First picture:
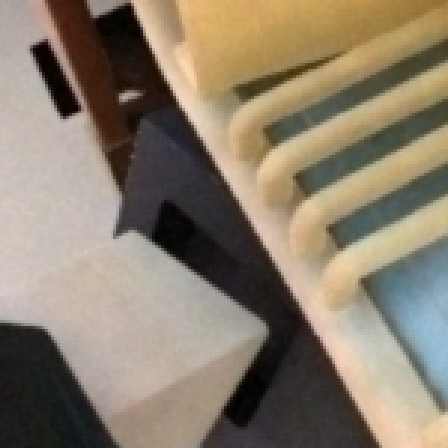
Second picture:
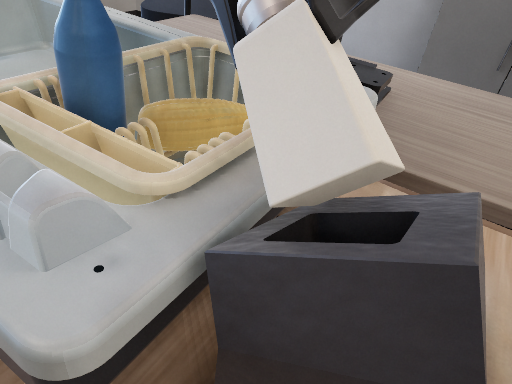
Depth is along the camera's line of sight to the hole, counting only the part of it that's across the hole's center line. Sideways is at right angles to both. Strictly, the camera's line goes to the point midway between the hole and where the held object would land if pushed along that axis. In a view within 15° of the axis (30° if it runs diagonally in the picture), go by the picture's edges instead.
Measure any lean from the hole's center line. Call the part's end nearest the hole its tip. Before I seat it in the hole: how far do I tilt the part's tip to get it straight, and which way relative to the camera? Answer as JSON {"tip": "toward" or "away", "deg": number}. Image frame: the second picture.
{"tip": "away", "deg": 14}
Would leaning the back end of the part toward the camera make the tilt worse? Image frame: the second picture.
No
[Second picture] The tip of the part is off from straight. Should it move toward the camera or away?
away
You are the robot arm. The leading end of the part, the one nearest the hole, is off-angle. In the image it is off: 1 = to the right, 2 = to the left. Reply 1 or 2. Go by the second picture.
1
